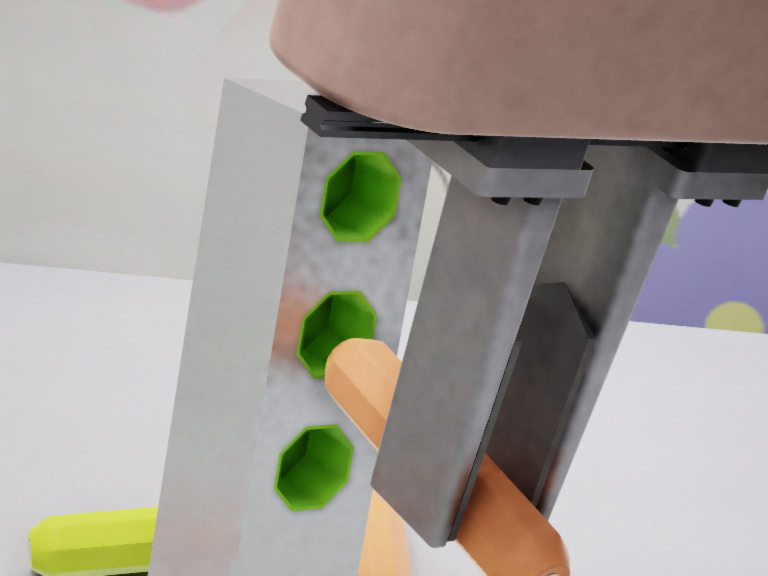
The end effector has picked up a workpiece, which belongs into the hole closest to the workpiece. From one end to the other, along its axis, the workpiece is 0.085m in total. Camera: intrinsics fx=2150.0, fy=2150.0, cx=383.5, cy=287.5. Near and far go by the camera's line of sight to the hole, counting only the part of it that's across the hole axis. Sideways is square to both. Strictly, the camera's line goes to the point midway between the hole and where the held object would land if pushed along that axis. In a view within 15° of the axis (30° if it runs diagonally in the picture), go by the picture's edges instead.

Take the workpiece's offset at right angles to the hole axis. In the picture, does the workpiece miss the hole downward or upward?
It misses downward in the picture.

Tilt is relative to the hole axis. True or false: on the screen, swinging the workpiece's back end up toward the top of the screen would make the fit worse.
False

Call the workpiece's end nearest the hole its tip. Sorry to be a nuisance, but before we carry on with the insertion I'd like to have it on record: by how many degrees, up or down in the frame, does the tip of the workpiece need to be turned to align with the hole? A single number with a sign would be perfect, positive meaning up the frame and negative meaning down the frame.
-13.3°
